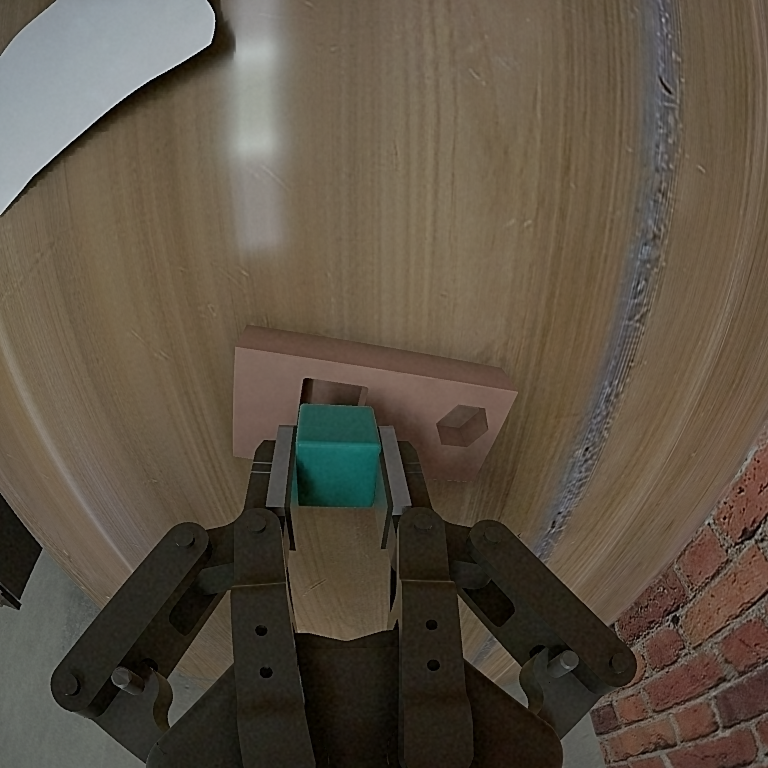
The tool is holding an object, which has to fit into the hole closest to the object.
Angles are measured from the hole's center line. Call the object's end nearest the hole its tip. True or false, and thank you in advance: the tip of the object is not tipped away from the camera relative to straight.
False

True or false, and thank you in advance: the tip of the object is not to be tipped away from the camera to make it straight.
True

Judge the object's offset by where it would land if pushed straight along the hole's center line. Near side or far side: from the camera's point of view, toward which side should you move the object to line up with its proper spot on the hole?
Far side

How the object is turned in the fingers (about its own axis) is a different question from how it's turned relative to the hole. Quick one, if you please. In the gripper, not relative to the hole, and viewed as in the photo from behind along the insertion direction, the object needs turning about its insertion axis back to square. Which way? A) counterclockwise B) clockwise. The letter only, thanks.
A

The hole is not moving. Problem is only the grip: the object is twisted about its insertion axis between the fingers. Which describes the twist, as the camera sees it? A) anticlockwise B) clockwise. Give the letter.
B

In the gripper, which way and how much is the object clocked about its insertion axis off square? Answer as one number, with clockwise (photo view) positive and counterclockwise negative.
2.1°

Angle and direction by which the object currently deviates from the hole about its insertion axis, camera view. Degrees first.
6.2° counterclockwise

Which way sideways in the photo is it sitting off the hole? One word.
right

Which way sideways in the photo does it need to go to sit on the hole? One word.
left
